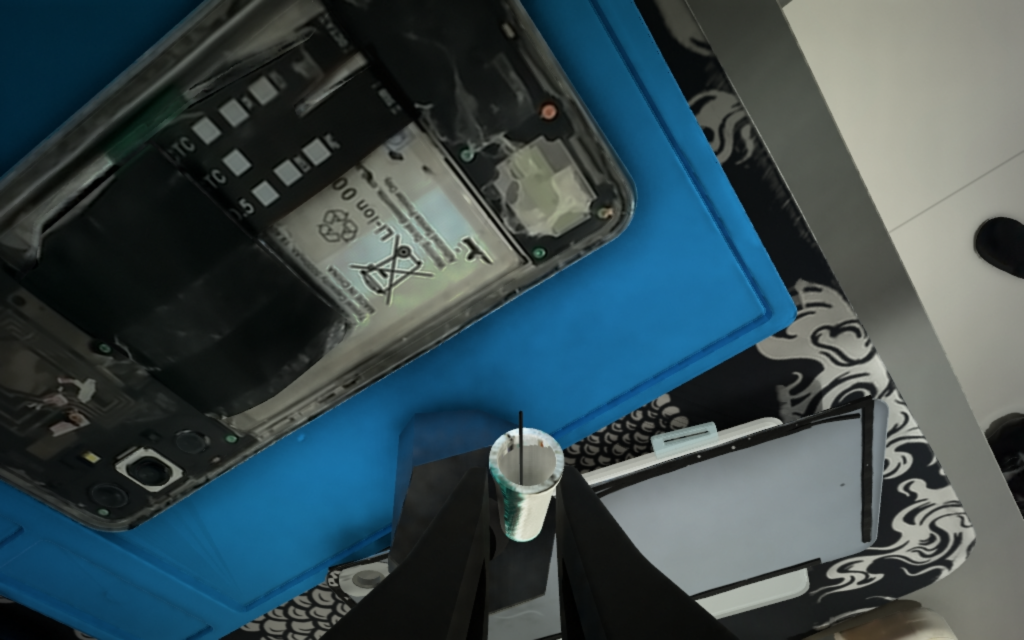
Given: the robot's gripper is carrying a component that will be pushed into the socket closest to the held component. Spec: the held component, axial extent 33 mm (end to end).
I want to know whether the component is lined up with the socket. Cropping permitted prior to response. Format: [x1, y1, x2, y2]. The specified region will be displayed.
[380, 370, 640, 630]
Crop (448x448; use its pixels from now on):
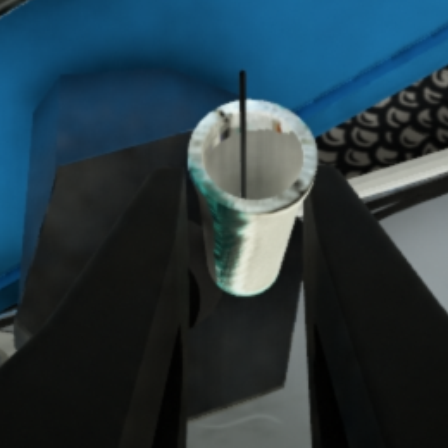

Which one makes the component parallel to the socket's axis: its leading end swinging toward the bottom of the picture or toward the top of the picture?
Up

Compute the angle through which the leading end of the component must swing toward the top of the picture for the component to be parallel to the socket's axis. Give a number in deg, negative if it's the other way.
16

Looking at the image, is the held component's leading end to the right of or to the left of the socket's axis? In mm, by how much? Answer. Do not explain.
Right, 7 mm

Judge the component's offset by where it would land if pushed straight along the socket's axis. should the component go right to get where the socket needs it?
no
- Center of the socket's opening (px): (168, 272)
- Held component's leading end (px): (243, 264)
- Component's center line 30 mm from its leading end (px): (255, 100)
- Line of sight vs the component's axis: 27°
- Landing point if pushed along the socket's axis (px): (232, 276)
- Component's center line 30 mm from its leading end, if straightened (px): (308, 197)
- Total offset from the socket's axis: 7 mm
